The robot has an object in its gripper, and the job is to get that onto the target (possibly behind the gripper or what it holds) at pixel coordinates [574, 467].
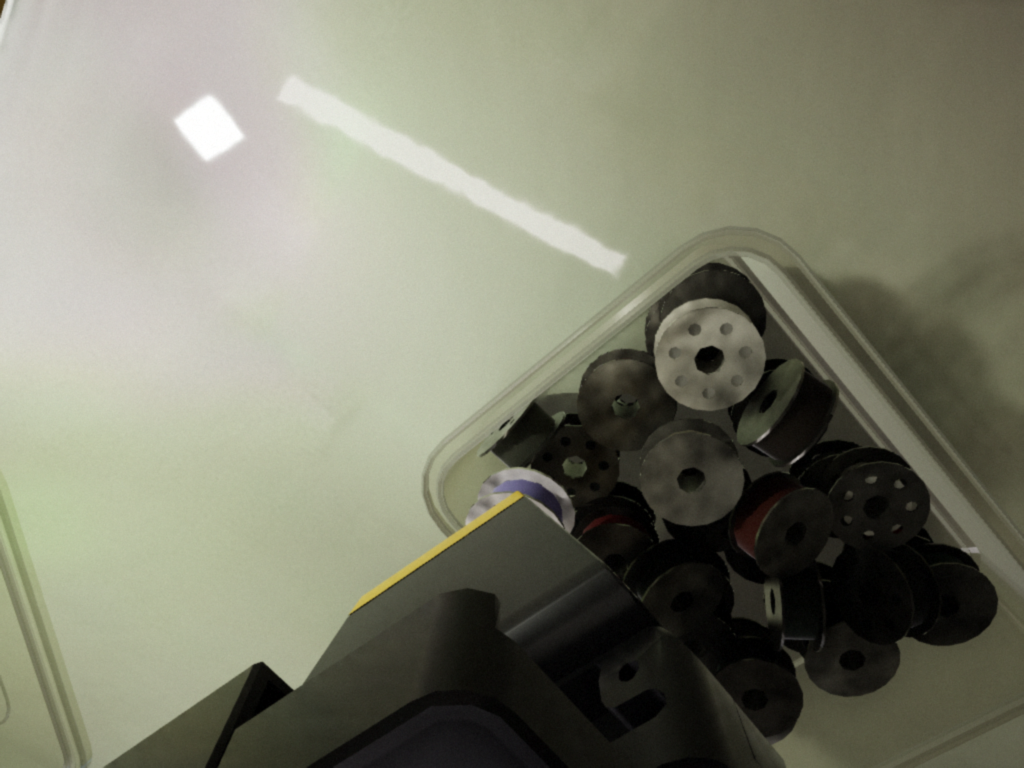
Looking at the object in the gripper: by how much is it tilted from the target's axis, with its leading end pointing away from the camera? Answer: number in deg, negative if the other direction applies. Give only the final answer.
-12
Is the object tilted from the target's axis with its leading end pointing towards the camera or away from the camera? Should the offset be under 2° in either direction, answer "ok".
towards
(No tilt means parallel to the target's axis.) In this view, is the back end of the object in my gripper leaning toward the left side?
Yes
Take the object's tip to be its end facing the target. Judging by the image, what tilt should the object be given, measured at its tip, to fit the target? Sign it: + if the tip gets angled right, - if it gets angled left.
-5°
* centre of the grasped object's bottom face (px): [526, 508]
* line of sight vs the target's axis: 25°
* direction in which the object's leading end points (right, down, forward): [0.26, -0.48, 0.84]
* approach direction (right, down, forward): [0.15, -0.32, 0.94]
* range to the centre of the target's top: 18.1 cm
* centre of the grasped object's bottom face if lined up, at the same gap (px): [566, 513]
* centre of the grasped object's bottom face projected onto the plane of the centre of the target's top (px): [538, 463]
